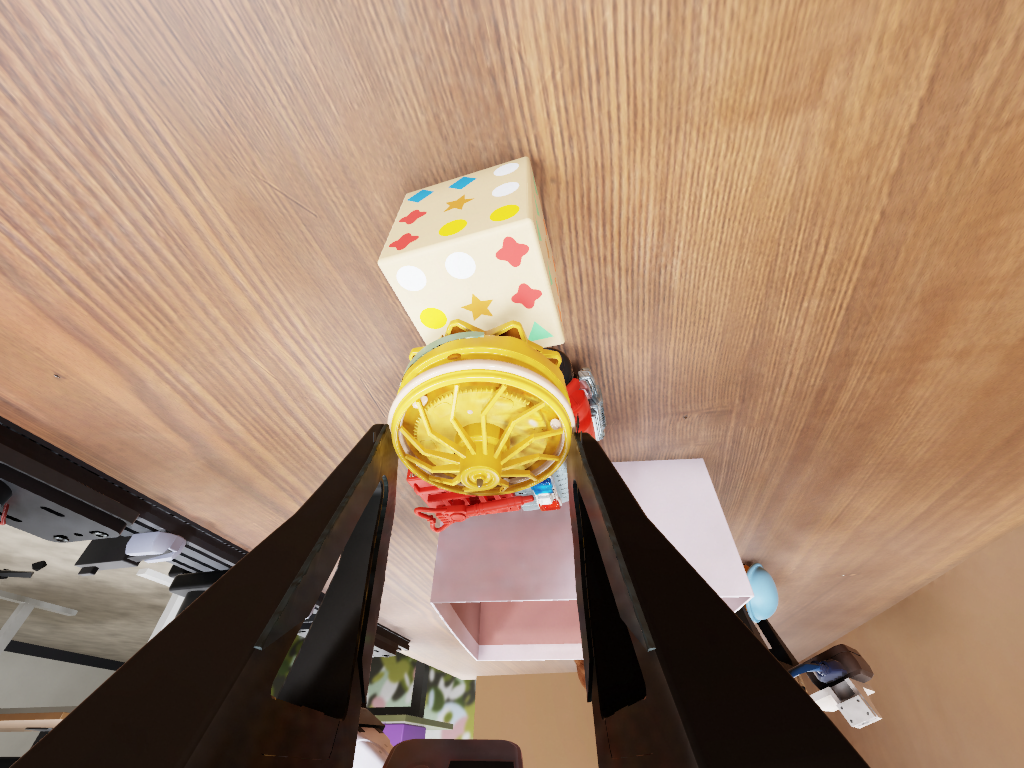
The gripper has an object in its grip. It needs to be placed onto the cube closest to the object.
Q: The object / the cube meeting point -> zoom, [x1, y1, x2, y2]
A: [200, 80, 690, 570]
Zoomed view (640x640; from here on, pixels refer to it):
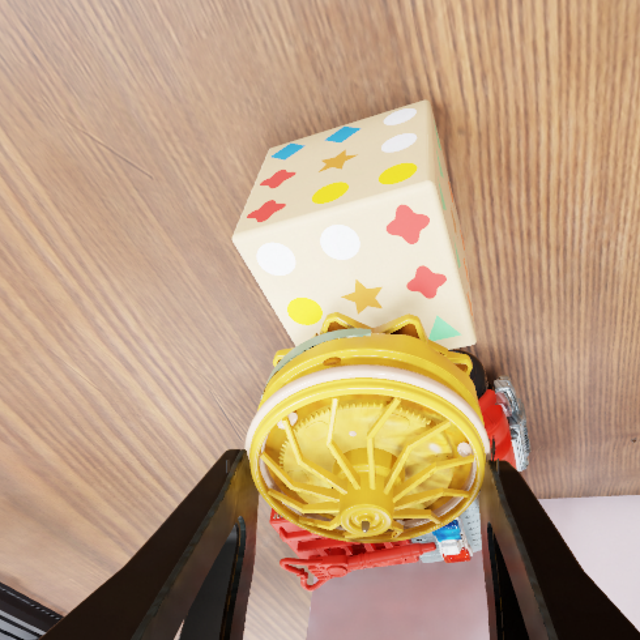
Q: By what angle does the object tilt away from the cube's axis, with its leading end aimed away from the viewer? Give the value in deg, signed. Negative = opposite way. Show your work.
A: Leading end at (373, 396)
30 mm back along its center line: (367, 495)
If it were straight, that would be at (367, 505)
The difference has a component of 9.1 px toward the viewer
At about 2.68 px/mm, that's 9.1 / 2.68 = 3.4 mm
Its back end leans asin(3.4 / 30) = 7° that way, so its leading end points away from the viewer
=> 7
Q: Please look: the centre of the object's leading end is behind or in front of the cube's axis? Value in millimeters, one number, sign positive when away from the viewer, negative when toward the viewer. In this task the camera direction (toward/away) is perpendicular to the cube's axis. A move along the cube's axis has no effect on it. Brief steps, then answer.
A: Leading end at (373, 396), cube at (365, 297)
Gap along the axis ≈ 24.1 mm
Pushed straight on, it lands at (377, 331)
Its miss has a component of 32.8 px away from the viewer
Scale that way ≈ 3.0 px/mm
Offset = 32.8 / 3.0 = 10.9 mm
=> 10.9
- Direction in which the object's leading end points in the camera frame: [-0.01, -0.65, 0.76]
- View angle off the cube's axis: 37°
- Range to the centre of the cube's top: 14.0 cm
